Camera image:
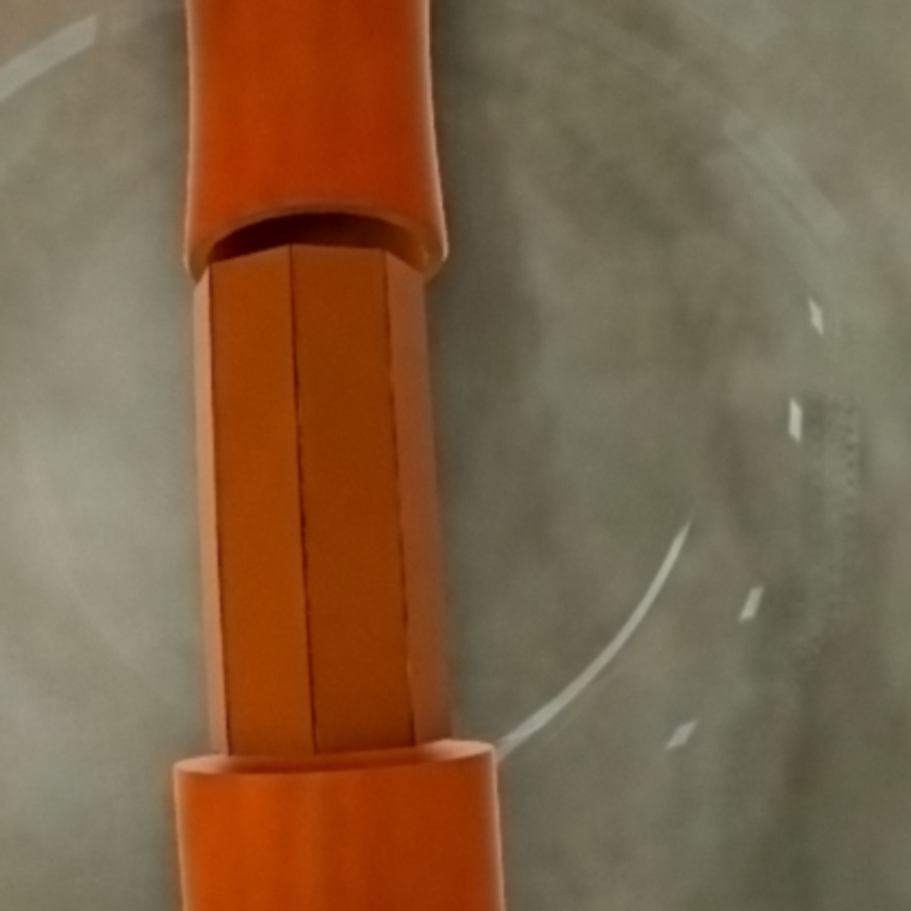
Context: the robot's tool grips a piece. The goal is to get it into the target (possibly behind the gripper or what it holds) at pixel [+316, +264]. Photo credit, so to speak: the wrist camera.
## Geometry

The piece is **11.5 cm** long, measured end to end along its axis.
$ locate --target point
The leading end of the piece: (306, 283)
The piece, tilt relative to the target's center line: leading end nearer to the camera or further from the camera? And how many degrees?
6° nearer

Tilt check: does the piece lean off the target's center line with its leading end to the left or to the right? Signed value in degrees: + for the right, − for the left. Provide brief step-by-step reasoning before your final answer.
Leading end at (306, 283)
30 mm back along its center line: (335, 808)
If it were straight, that would be at (331, 813)
The difference has a component of 3.6 px to the right
At about 18.44 px/mm, that's 3.6 / 18.44 = 0.2 mm
Its rear end leans asin(0.2 / 30) = 0° that way
Final answer: 0

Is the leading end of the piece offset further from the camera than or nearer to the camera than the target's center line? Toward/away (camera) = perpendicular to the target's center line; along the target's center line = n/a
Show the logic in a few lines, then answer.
Leading end at (306, 283), target at (316, 264)
Gap along the axis ≈ 5.3 mm
Pushed straight in, it lands at (304, 203)
Its miss has a component of 60.9 px nearer to the camera
Scale that way ≈ 7.05 px/mm
Offset = 60.9 / 7.05 = 8.6 mm
Final answer: Nearer
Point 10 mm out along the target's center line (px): (322, 405)
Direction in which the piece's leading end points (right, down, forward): [-0.06, -0.99, 0.11]
